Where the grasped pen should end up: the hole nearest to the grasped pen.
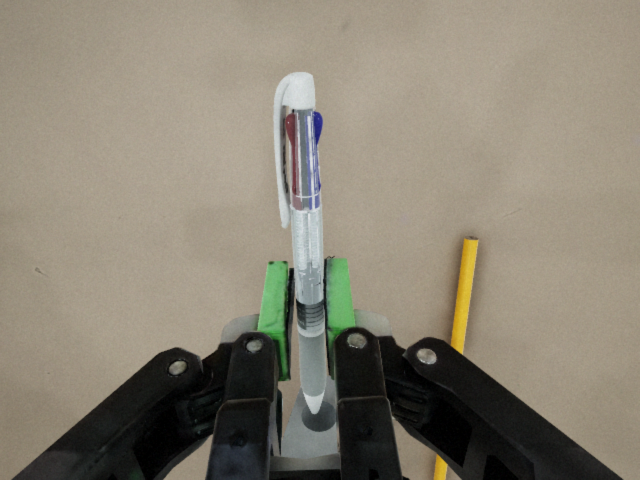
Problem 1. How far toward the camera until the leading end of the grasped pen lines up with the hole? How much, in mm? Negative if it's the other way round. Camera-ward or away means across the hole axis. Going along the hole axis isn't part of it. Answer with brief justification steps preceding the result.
Leading end at (314, 411), hole at (319, 415)
Gap along the axis ≈ 1.0 mm
Pushed straight in, it lands at (314, 412)
Its miss has a component of 3.2 px away from the camera
Scale that way ≈ 1.94 px/mm
Offset = 3.2 / 1.94 = 1.6 mm
=> +1.6

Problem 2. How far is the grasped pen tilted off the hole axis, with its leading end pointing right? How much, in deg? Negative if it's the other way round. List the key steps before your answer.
Leading end at (314, 411)
50 mm back along its center line: (311, 328)
If it were straight, that would be at (313, 328)
The difference has a component of 2.0 px left
At about 2.58 px/mm, that's 2.0 / 2.58 = 0.8 mm
Its back end leans asin(0.8 / 50) = 1° that way, so its leading end points right
=> +1
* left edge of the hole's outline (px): (301, 416)
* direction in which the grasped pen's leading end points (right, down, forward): [0.02, 0.85, 0.52]
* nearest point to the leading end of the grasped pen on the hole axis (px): (319, 414)
